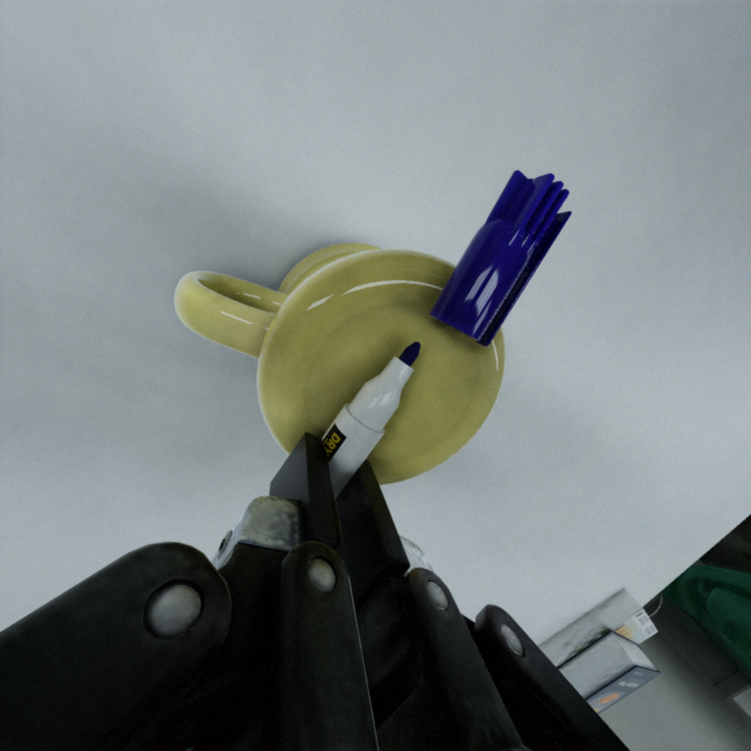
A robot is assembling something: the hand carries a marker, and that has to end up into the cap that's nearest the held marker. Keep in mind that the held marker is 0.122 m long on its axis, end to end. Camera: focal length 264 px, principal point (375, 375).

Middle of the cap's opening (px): (453, 327)
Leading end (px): (418, 342)
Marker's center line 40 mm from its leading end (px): (344, 446)
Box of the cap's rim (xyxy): [432, 316, 474, 339]
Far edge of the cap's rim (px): (452, 327)
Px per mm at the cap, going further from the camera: 0.2
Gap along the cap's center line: 8.2 mm
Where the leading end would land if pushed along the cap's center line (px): (433, 317)
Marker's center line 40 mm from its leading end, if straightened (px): (360, 445)

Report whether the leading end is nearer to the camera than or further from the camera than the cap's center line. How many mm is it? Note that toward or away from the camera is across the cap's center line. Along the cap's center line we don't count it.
Can't tell exactly from this view: probably between 5.0 mm nearer and 22.0 mm further. I'd look again from closer, or from another side.

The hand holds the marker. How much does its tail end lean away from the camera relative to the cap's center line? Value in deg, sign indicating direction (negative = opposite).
-9.7

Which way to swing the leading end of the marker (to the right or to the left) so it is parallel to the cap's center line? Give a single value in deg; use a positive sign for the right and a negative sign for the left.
-5.4
